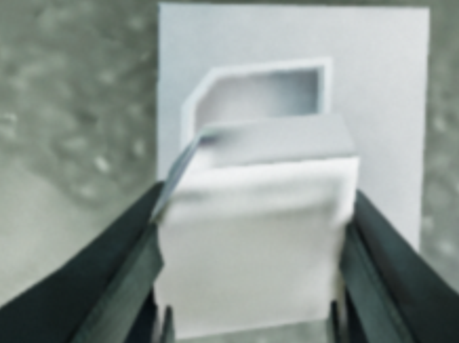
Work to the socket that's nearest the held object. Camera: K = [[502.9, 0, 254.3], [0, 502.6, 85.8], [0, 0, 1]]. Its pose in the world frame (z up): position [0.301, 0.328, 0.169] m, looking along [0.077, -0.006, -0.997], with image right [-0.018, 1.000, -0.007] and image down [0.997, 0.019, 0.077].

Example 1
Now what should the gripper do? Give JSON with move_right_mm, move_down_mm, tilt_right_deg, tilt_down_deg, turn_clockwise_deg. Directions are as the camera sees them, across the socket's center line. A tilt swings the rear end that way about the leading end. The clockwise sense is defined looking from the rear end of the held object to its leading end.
{"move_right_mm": 0.2, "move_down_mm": -5.7, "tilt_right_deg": 1, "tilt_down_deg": -12, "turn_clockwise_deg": 0}

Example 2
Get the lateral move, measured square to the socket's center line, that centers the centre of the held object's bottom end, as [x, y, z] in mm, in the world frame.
[-5.7, 0.1, 0.0]

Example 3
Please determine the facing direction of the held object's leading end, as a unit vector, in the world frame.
[-0.22, 0.01, -0.98]

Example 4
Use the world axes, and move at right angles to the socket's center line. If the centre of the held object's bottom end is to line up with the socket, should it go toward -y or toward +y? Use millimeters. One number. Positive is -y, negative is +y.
0

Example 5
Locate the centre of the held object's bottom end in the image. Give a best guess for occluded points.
(252, 203)

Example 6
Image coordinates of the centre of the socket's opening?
(254, 144)

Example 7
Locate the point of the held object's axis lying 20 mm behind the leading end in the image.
(249, 265)

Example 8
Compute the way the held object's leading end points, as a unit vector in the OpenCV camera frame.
[0.02, -0.29, 0.96]

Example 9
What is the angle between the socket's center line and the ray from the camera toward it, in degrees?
11°

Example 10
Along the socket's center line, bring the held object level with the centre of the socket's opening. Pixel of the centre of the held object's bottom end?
(253, 165)

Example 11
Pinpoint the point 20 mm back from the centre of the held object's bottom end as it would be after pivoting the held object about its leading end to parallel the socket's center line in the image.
(250, 241)
